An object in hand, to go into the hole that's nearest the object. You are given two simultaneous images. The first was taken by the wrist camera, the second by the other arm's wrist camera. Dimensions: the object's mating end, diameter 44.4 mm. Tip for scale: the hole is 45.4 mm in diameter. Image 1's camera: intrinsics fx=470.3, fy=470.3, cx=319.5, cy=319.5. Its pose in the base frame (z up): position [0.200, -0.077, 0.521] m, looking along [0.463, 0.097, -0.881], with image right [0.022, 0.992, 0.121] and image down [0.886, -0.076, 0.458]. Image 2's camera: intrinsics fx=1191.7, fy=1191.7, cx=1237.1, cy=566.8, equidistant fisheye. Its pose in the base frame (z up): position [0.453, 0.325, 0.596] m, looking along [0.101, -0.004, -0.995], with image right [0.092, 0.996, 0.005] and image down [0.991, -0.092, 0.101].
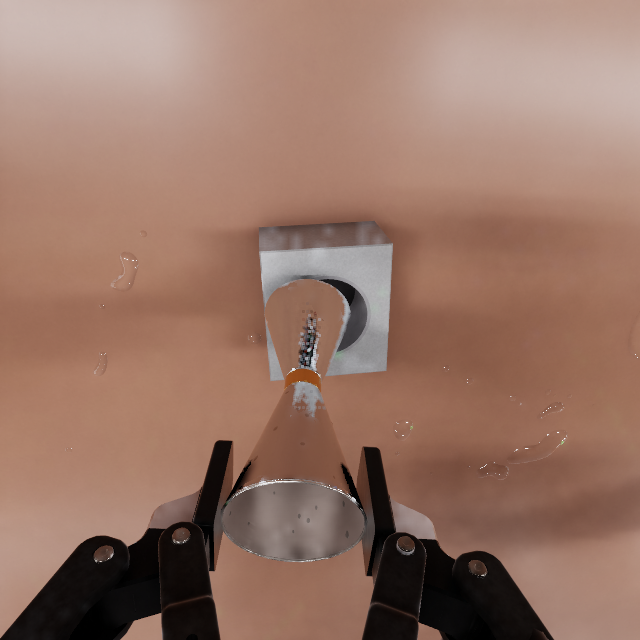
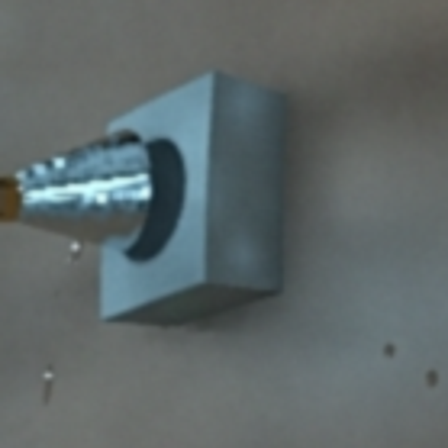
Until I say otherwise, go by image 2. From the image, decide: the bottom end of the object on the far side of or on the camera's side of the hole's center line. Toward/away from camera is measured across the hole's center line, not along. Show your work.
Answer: Image 2: leading end at (122, 189), hole at (149, 200)
Image 1: leading end at (307, 315), hole at (326, 318)
Let g be the gap along the axis, d the offset away from image 2's camera, and s the offset downward in image 2
s ≈ -1.9 mm
In image 2 it looks 11.9 mm out along the axis: 0.8 g + 0.6 d = 11.9
In image 1 it looks -4.2 mm out along the axis: 0.47 g - 0.49 d + 0.73 s = -4.2
Solving: g = 6.1 mm, d = 11.6 mm
Final answer: Far side
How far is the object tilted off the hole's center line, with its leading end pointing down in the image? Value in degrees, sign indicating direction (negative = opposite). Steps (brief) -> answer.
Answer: Leading end at (122, 189)
50 mm back along its center line: (13, 198)
If it were straight, that would be at (22, 170)
The difference has a component of 28.8 px down in the image
At about 3.03 px/mm, that's 28.8 / 3.03 = 9.5 mm
Its rear end leans asin(9.5 / 50) = 11° that way, so its leading end points up in the image
Final answer: -11
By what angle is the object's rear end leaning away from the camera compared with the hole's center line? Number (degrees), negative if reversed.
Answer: 5
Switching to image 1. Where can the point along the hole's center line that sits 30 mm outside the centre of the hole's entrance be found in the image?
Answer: (334, 346)
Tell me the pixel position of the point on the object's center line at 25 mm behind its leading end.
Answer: (305, 345)
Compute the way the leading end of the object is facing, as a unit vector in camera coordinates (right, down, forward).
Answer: [0.02, -0.59, 0.81]
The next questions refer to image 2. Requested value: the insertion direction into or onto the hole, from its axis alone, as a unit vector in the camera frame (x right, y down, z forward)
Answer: [-0.01, -0.10, 0.99]
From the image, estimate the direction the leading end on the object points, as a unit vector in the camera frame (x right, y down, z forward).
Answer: [0.12, -0.26, 0.96]
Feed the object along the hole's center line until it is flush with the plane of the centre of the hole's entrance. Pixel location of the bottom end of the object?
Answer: (134, 192)
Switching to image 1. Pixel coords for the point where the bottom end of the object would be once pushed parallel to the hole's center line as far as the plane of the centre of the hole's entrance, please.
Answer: (306, 309)
